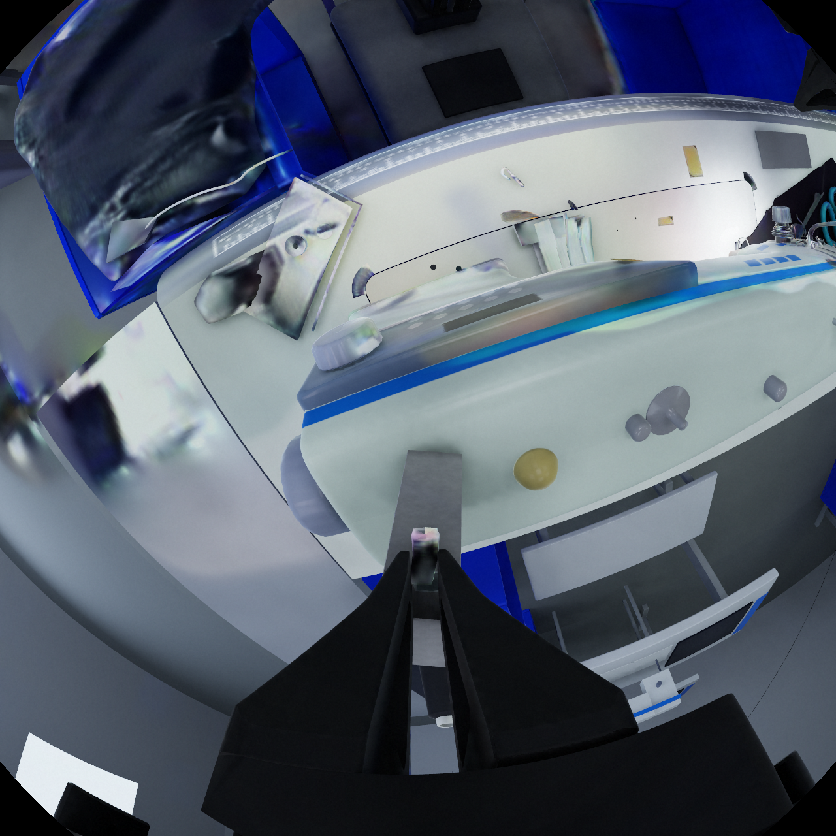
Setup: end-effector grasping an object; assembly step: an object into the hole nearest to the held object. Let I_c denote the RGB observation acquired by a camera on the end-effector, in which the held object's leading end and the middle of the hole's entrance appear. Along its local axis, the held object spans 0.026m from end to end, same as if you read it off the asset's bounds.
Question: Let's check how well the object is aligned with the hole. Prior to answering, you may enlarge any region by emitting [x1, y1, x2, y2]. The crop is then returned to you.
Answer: [370, 510, 480, 620]
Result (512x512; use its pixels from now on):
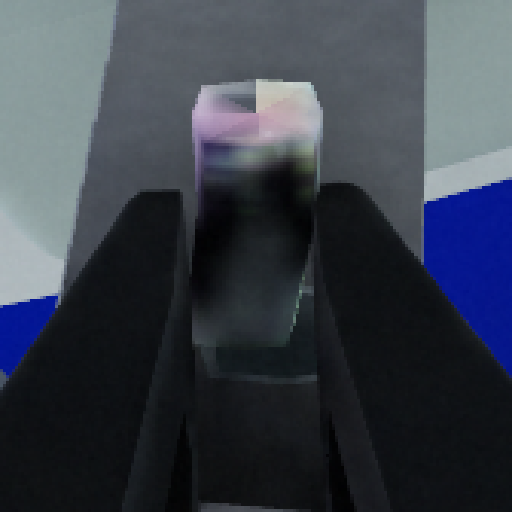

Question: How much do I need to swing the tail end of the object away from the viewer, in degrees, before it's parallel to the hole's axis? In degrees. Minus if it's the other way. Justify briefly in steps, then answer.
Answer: If it were straight, the object would be seen about 34° from end-on
It's seen about 29° from end-on
Its tail end leans 34 - 29 = 5° toward the viewer, so its leading end points away from the viewer
Final answer: 5

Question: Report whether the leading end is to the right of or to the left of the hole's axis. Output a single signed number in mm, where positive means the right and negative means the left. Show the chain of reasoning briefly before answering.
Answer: Leading end at x=240, y=321, hole at x=286, y=334
Gap along the axis ≈ 0.9 mm
Pushed straight in, it lands at x=239, y=328
Its miss has a component of 46.7 px to the left
Scale that way ≈ 14.28 px/mm
Offset = 46.7 / 14.28 = 3.3 mm
Final answer: -3.3

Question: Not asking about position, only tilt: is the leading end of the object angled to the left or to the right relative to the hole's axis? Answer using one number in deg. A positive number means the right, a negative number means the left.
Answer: 0

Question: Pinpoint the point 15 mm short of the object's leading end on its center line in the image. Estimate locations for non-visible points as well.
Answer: x=249, y=210

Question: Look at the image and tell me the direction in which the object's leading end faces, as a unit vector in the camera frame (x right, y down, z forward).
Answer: [-0.03, 0.80, 0.60]

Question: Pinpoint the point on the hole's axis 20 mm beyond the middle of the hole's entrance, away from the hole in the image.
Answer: x=308, y=156

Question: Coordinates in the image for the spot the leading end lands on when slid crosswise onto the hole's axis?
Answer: x=287, y=326

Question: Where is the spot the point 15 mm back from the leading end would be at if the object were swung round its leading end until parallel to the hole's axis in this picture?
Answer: x=252, y=191
